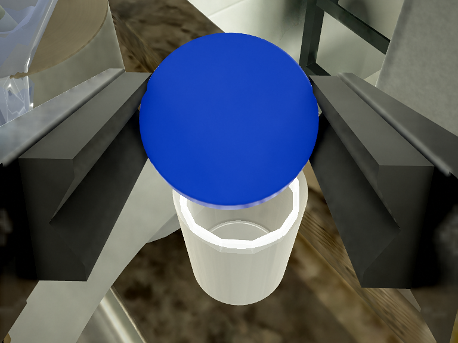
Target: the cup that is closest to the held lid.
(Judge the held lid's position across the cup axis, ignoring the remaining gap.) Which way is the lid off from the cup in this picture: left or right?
left

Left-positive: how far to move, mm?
-3.4 mm

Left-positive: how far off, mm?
3.4 mm

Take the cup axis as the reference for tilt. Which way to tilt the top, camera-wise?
Away from the camera.

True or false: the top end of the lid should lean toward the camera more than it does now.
False
